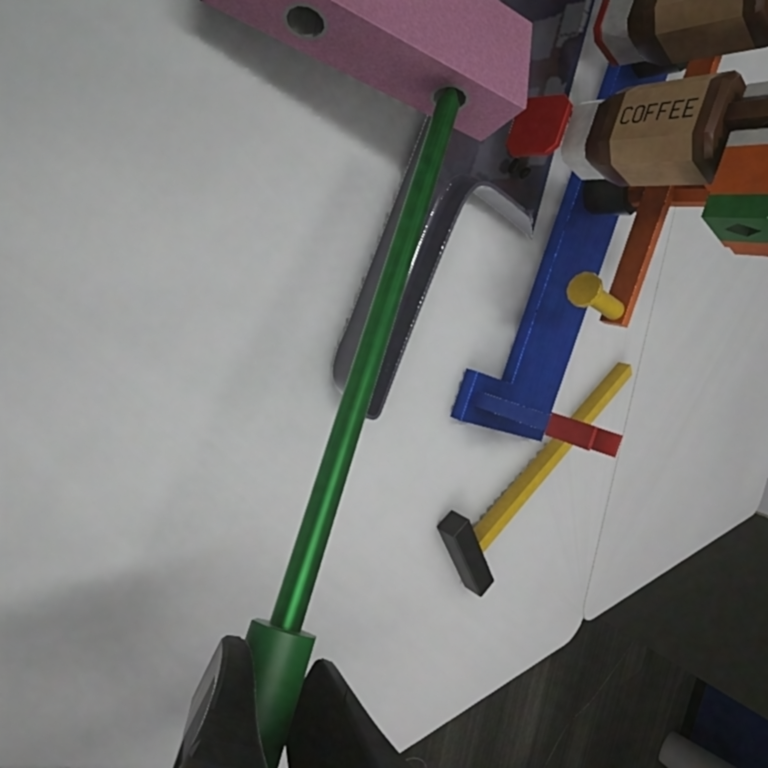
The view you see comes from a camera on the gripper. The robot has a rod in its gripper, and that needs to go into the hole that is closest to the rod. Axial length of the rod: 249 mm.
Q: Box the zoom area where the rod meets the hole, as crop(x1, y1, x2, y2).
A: crop(340, 10, 500, 170)
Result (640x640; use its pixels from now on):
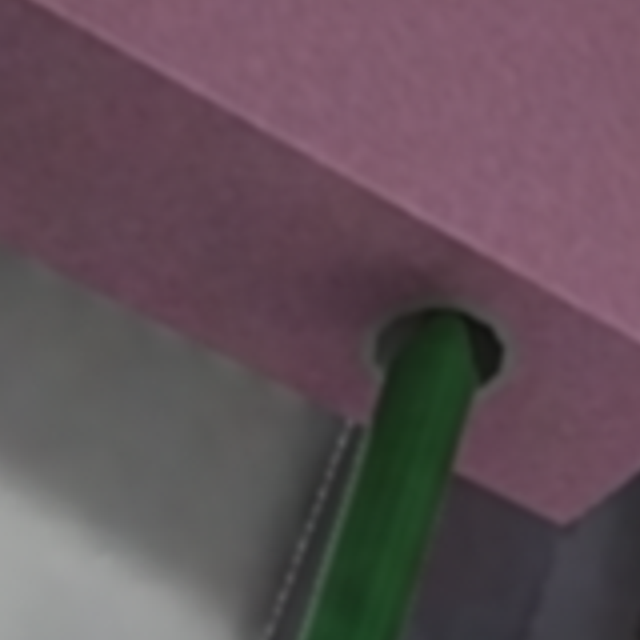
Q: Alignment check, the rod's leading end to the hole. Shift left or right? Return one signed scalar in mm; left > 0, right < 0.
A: 0.8
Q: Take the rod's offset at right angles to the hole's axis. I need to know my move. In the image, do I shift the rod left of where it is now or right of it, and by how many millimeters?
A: Left of it, 0.8 mm
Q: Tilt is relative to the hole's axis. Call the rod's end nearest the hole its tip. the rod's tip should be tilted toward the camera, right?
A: yes
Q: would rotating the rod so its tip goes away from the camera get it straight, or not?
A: no
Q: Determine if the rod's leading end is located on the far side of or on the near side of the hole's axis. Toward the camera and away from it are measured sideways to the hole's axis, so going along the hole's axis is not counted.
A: Near side
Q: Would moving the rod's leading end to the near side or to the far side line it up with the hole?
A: Far side
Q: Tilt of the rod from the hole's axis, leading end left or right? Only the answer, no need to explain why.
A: Right
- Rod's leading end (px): [449, 324]
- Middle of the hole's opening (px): [438, 354]
